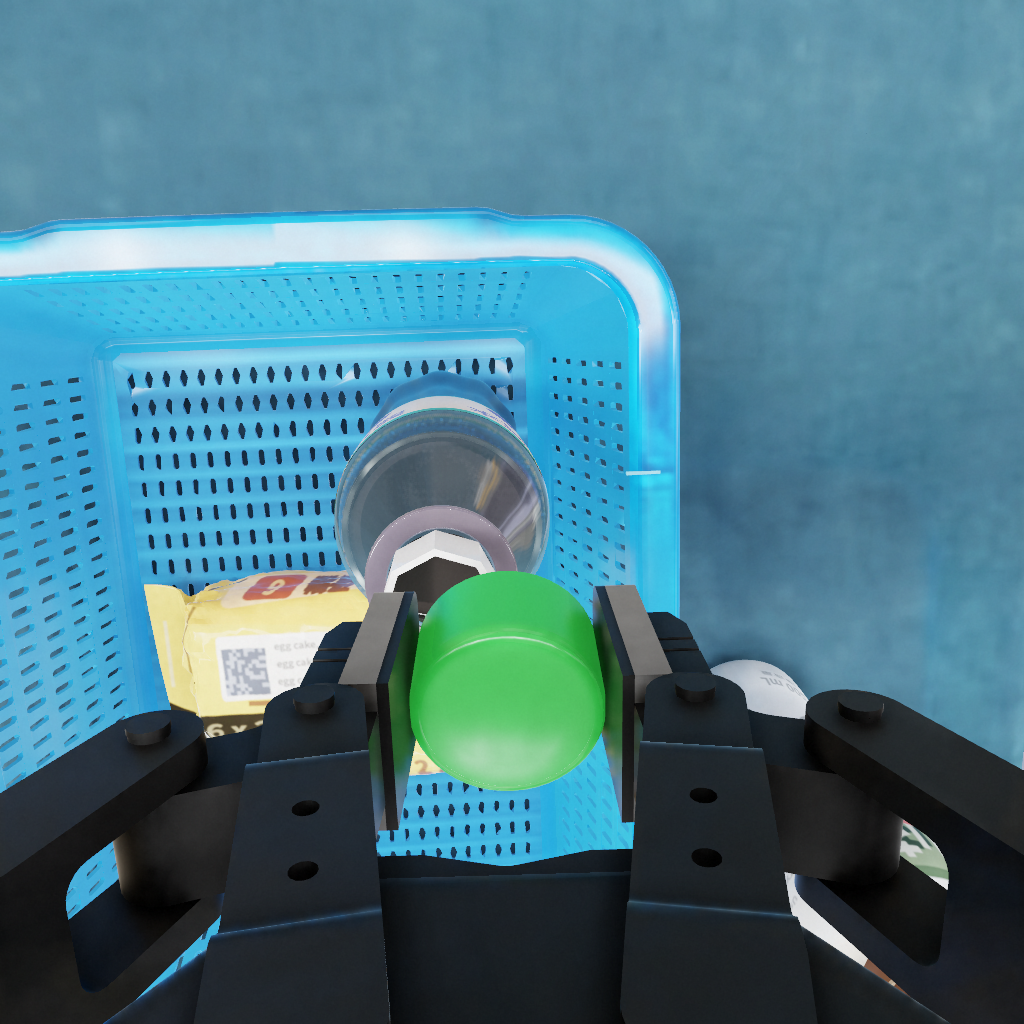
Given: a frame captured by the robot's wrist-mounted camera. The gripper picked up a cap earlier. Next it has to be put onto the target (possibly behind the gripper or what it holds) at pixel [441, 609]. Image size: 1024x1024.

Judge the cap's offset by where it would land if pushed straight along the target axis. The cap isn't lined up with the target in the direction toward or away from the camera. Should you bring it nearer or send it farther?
Farther
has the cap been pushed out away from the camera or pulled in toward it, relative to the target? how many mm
pulled in toward the camera, 1.6 mm
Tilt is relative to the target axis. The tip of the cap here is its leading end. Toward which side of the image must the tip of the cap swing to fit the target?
Left
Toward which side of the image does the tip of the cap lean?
Right
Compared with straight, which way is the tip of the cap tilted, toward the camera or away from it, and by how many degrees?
Toward the camera, 11°
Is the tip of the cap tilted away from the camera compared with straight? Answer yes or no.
no
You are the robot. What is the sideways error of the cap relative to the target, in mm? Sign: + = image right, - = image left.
+11.6 mm
